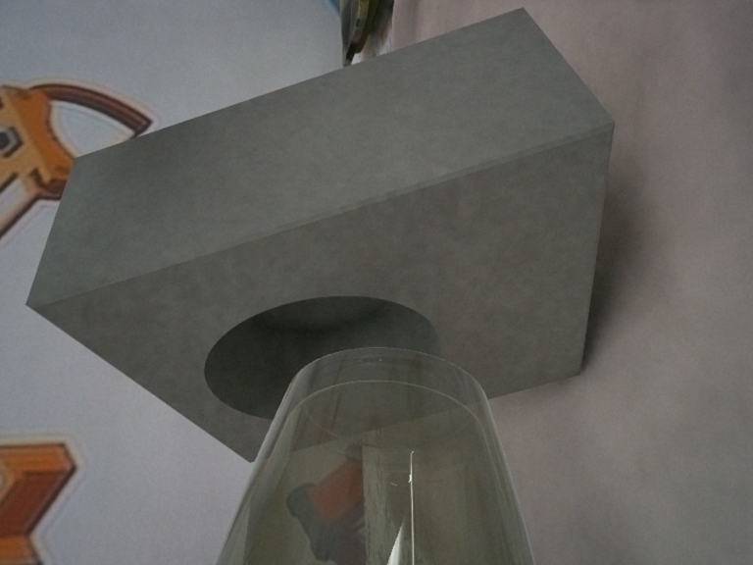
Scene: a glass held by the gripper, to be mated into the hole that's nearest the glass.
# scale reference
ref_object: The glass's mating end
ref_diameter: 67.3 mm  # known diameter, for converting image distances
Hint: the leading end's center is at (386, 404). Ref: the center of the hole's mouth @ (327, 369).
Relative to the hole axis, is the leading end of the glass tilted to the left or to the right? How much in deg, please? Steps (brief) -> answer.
Leading end at (386, 404)
30 mm back along its center line: (379, 518)
If it were straight, that would be at (409, 520)
The difference has a component of 29.1 px to the left
At about 4.25 px/mm, that's 29.1 / 4.25 = 6.8 mm
Its rear end leans asin(6.8 / 30) = 13° that way, so its leading end points to the right
Answer: Right, 13 degrees

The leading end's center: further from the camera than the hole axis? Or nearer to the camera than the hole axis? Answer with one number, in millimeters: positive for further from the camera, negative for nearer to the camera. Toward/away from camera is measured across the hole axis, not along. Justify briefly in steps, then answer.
Leading end at (386, 404), hole at (327, 369)
Gap along the axis ≈ 17.4 mm
Pushed straight in, it lands at (376, 351)
Its miss has a component of 9.7 px nearer to the camera
Scale that way ≈ 1.73 px/mm
Offset = 9.7 / 1.73 = 5.6 mm
Answer: -5.6

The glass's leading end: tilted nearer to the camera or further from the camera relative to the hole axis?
Further

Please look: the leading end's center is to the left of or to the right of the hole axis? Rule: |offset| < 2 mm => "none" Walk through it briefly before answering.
Leading end at (386, 404), hole at (327, 369)
Gap along the axis ≈ 17.4 mm
Pushed straight in, it lands at (376, 351)
Its miss has a component of 51.6 px to the right
Scale that way ≈ 3.36 px/mm
Offset = 51.6 / 3.36 = 15.4 mm
Answer: Right
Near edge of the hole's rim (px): (310, 298)
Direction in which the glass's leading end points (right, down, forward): [0.07, -0.72, 0.69]
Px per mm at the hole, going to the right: 3.3
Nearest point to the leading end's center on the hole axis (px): (333, 422)
